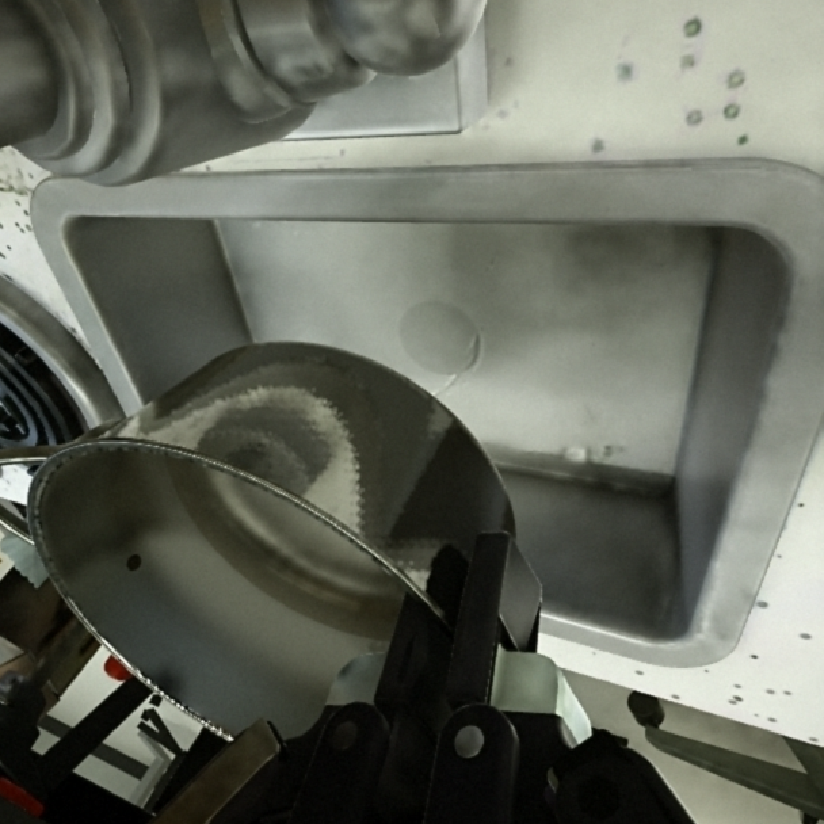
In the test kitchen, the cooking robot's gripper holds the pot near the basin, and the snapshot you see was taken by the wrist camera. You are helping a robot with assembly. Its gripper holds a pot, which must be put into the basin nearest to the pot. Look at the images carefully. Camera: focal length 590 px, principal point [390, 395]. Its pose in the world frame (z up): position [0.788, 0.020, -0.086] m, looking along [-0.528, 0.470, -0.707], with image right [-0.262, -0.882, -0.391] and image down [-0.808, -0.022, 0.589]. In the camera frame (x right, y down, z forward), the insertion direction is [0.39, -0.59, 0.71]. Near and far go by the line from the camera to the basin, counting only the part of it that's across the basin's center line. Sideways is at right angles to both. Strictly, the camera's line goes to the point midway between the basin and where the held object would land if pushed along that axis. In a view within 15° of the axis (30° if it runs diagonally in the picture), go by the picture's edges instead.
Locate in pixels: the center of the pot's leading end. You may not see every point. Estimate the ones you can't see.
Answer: [344, 485]

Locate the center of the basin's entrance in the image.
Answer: [371, 436]

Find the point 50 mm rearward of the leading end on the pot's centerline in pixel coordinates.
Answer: [264, 611]

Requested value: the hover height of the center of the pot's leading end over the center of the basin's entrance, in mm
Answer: 24.0 mm

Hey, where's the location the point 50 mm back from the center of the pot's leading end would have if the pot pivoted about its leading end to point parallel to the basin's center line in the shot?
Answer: [261, 615]

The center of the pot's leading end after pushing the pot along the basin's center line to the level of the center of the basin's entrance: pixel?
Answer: [374, 438]

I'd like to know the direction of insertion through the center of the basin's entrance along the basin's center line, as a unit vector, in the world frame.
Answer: [0.00, 0.00, -1.00]

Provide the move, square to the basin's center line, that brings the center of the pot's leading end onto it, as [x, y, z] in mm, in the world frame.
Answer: [0.8, 1.0, 0.0]

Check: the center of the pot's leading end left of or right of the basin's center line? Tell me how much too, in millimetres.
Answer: Right, 1.2 mm

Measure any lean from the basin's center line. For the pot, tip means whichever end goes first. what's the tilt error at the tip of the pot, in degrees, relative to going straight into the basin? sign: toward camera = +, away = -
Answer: -4°

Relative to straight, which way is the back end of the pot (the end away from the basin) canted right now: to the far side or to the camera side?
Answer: Camera side

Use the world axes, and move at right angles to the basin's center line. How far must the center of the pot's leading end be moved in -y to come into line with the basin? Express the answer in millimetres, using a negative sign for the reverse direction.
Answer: -1.0

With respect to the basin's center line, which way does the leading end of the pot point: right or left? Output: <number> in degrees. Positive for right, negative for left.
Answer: 0

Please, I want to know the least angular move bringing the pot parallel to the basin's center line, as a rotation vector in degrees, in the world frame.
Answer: [-2, -3, 0]
